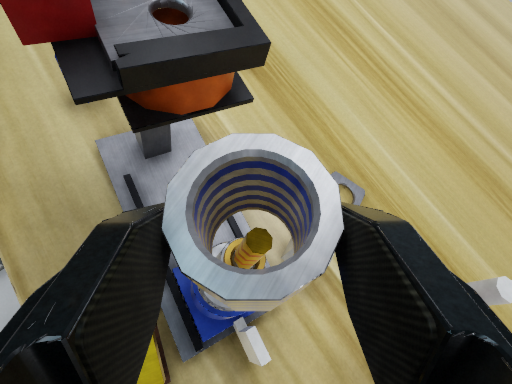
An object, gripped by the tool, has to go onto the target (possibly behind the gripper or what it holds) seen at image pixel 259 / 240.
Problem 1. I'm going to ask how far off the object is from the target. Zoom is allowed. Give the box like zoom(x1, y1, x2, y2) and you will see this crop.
zoom(180, 180, 350, 350)
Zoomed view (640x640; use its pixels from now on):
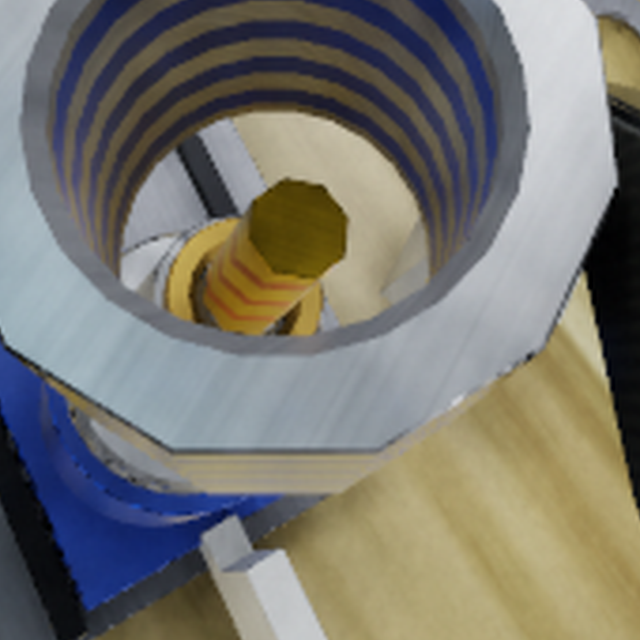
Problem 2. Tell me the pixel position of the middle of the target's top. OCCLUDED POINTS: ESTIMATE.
[299, 228]
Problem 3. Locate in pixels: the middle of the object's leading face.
[274, 257]
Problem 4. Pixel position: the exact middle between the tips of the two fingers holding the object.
[273, 106]
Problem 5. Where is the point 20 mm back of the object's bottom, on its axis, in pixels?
[275, 200]
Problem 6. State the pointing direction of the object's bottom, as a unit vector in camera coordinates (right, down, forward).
[-0.01, 0.42, 0.91]
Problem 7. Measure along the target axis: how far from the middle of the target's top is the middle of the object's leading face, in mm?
6.7 mm
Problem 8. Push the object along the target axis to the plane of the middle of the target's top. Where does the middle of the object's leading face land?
[261, 273]
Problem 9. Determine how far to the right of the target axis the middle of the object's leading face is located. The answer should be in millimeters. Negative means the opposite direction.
-4.4
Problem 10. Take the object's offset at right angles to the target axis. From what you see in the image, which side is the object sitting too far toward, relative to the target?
The left
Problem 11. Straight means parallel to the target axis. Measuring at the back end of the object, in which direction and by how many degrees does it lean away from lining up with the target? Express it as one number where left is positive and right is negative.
+13°
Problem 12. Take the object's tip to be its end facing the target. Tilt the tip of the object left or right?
Left
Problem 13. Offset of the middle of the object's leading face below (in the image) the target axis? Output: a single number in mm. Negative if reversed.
5.3
